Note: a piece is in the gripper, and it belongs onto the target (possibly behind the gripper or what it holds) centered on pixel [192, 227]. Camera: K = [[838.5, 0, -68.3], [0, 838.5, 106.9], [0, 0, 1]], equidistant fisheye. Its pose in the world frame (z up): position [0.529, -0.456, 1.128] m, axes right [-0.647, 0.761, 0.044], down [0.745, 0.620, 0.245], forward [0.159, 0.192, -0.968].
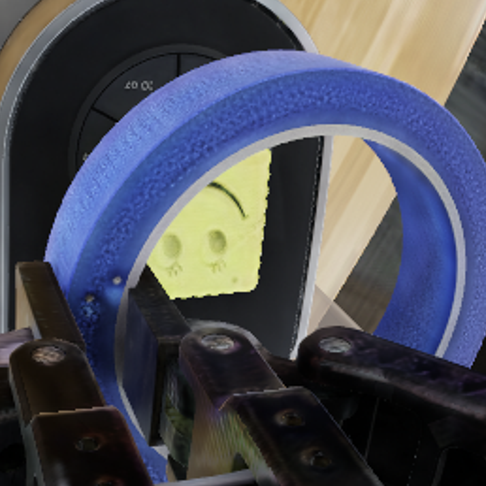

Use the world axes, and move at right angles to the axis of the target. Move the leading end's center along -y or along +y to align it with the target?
+y

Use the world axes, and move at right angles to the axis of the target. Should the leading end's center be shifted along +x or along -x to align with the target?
+x

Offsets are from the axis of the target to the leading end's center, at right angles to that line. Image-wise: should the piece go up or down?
Down

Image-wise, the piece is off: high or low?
High

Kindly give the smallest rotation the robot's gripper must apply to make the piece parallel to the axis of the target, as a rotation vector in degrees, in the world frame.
[-3, 1, 0]

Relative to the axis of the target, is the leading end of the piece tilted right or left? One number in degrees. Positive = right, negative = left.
1

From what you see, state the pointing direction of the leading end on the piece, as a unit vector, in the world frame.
[0.02, 0.05, -1.00]

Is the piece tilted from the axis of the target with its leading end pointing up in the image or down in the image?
Down

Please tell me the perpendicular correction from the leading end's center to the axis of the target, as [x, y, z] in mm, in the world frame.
[6.9, 17.0, 0.0]

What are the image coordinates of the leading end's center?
[261, 275]

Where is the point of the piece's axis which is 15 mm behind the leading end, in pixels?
[287, 302]

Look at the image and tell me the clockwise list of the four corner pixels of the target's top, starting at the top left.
[115, 154], [273, 145], [258, 292], [108, 306]

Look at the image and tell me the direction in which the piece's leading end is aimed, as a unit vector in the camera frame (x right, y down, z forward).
[-0.02, -0.20, 0.98]

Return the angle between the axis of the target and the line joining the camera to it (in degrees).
30

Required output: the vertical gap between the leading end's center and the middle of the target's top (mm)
68.5

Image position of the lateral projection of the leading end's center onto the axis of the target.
[282, 334]

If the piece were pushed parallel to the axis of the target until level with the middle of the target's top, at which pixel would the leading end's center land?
[171, 178]

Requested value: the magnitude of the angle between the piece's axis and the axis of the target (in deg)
3
